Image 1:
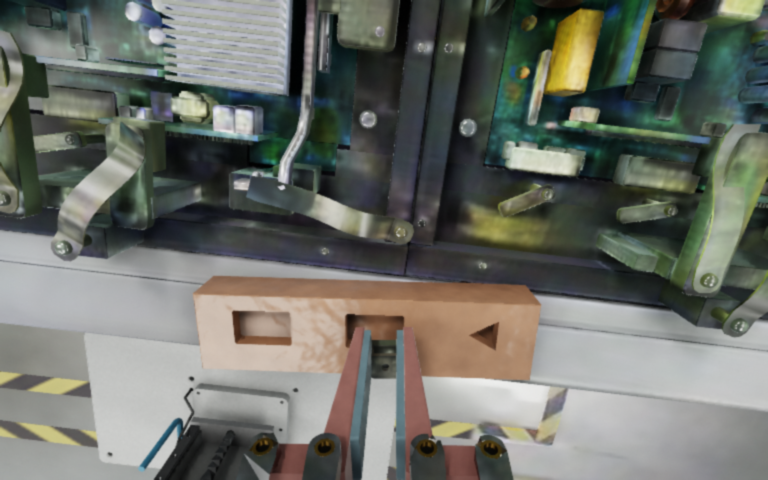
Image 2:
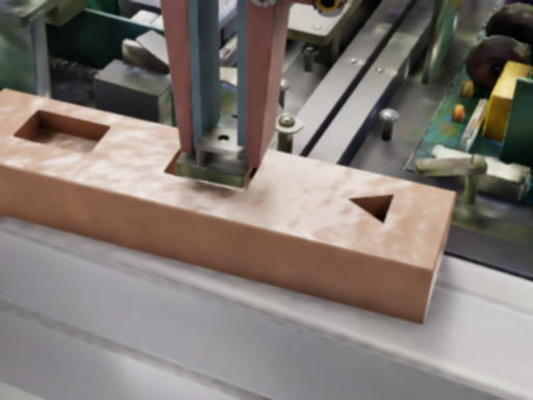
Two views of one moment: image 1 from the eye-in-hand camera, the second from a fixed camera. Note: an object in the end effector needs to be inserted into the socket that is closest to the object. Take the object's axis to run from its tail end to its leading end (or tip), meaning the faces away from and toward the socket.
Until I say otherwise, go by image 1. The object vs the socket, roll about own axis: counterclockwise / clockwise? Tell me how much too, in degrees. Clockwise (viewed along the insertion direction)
counterclockwise, 3°
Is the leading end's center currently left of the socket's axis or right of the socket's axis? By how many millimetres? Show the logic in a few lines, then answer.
Leading end at [380, 351], socket at [374, 332]
Gap along the axis ≈ 4.6 mm
Pushed straight in, it lands at [381, 346]
Its miss has a component of 7.6 px right
Scale that way ≈ 1.99 px/mm
Offset = 7.6 / 1.99 = 3.8 mm
So: right, 3.8 mm
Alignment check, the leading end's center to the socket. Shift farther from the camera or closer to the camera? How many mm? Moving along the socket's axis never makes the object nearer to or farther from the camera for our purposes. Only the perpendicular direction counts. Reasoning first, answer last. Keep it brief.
Image 1: leading end at [380, 351], socket at [374, 332]
Image 2: leading end at [214, 170], socket at [213, 166]
Let g be the gap along the axis, d the offset away from image 1's camera, and s the offset to the right in image 1
s ≈ 3.8 mm
In image 1 it looks 9.0 mm out along the axis: 0.5 g + 0.86 d - 0.02 s = 9.0
In image 2 it looks -1.3 mm out along the axis: 0.81 g - 0.54 d - 0.22 s = -1.3
Solving: g = 4.7 mm, d = 7.8 mm
So: closer, 7.8 mm
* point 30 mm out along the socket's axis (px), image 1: [371, 368]
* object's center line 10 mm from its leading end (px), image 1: [379, 363]
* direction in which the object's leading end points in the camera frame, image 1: [0.03, -0.28, 0.96]
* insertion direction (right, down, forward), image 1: [0.02, -0.29, 0.96]
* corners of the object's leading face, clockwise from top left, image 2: [187, 154], [253, 166], [243, 188], [174, 175]
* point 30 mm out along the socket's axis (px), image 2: [214, 91]
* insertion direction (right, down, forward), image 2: [-0.05, 0.79, 0.61]
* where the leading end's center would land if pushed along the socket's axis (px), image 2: [214, 182]
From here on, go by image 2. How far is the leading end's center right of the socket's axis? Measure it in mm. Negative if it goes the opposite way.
0.6
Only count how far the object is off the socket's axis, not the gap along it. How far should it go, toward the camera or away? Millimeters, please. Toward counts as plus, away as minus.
-8.6 mm
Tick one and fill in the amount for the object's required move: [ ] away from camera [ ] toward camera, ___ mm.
Away from camera, 8.6 mm
